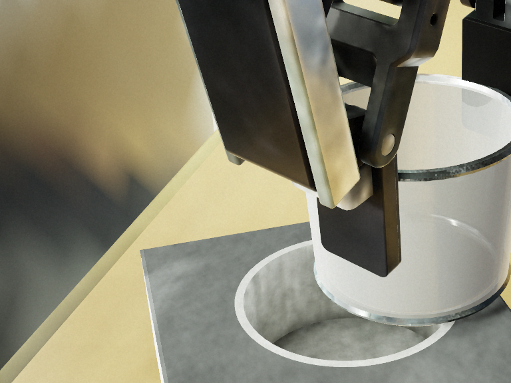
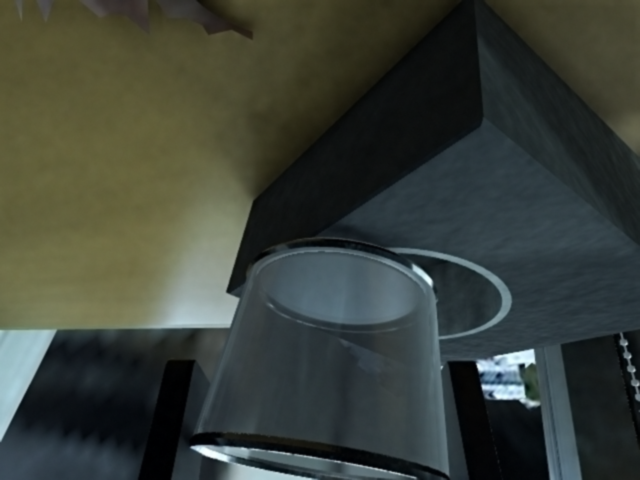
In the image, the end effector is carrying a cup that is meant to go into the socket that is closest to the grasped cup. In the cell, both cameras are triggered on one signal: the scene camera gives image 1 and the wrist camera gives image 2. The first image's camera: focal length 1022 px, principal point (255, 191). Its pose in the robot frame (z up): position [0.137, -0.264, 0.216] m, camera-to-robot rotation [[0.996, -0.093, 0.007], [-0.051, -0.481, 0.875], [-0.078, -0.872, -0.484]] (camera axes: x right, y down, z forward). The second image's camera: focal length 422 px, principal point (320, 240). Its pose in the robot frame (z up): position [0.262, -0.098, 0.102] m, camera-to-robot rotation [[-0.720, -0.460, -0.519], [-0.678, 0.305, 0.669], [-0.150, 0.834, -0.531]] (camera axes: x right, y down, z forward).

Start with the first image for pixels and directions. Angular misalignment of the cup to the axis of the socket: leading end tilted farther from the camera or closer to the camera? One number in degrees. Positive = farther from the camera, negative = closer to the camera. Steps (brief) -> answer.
Leading end at (410, 272)
50 mm back along its center line: (410, 122)
If it were straight, that would be at (410, 121)
The difference has a component of 0.8 px closer to the camera
At about 1.57 px/mm, that's 0.8 / 1.57 = 0.5 mm
Its back end leans asin(0.5 / 50) = 1° that way, so its leading end points farther from the camera
Answer: 1
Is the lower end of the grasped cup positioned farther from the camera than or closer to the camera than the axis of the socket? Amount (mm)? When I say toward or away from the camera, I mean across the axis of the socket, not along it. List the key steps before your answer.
The first image: leading end at (410, 272), socket at (346, 295)
The second image: leading end at (340, 284), socket at (400, 302)
Let g be the gap along the axis, d the offset away from the first image's camera, and s the offset to the right in the first image
s ≈ 19.0 mm
In the first image it looks 6.0 mm out along the axis: 0.82 g + 0.57 d - 0.02 s = 6.0
In the second image it looks -18.2 mm across the axis (right is positive): -0.86 d - 0.51 s = -18.2
Solving: g = 0.9 mm, d = 9.9 mm
Answer: Farther, 9.9 mm
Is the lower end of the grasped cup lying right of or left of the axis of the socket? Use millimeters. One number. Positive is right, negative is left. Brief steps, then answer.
Leading end at (410, 272), socket at (346, 295)
Gap along the axis ≈ 0.9 mm
Pushed straight in, it lands at (411, 275)
Its miss has a component of 64.6 px right
Scale that way ≈ 3.39 px/mm
Offset = 64.6 / 3.39 = 19.1 mm
Answer: 19.1
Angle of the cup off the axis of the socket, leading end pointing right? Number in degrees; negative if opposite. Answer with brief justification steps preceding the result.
Leading end at (410, 272)
50 mm back along its center line: (410, 122)
If it were straight, that would be at (410, 121)
The difference has a component of 0.1 px right
At about 3.67 px/mm, that's 0.1 / 3.67 = 0.0 mm
Its back end leans asin(0.0 / 50) = 0° that way
Answer: 0
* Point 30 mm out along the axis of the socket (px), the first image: (343, 206)
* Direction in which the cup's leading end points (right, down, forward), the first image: [0.08, 0.87, 0.49]
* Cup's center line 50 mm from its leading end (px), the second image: (317, 465)
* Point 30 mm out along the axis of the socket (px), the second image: (394, 397)
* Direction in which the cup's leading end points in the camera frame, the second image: [0.14, -0.83, 0.54]
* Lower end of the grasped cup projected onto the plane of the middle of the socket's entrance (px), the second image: (341, 282)
